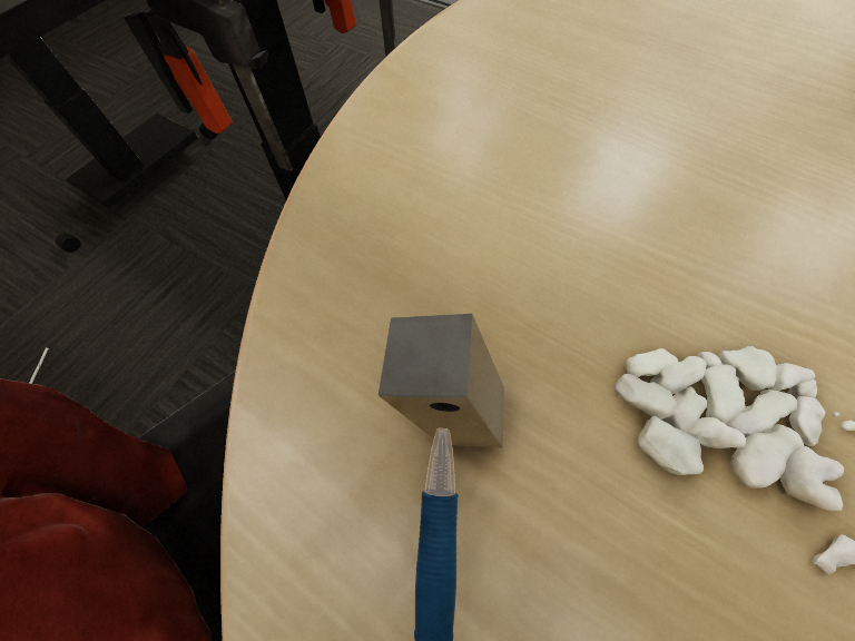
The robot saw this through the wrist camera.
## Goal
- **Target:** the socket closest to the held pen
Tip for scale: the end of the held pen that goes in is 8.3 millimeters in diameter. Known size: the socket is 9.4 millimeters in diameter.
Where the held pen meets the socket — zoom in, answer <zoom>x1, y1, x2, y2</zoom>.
<zoom>380, 390, 530, 540</zoom>
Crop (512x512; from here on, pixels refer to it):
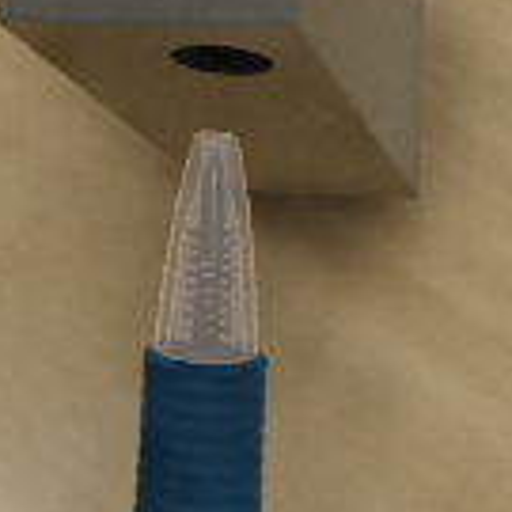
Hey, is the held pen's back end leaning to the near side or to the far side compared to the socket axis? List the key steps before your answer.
If it were straight, the held pen would be seen about 78° from end-on
It's seen about 96° from end-on
Its back end leans 96 - 78 = 18° to the far side, so its leading end points to the near side
Final answer: Far side
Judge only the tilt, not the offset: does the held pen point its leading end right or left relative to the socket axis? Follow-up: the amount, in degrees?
Left, 3°
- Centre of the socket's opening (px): [221, 60]
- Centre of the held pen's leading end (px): [215, 134]
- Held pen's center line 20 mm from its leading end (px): [207, 371]
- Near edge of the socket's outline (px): [223, 46]
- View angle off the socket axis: 75°
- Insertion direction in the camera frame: [0.11, -0.89, 0.45]
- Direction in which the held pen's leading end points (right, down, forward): [0.04, -0.99, 0.15]
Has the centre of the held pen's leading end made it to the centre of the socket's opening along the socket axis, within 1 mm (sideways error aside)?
No
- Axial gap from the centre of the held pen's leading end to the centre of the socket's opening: 6.5 mm
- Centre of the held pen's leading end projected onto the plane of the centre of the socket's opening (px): [222, 61]
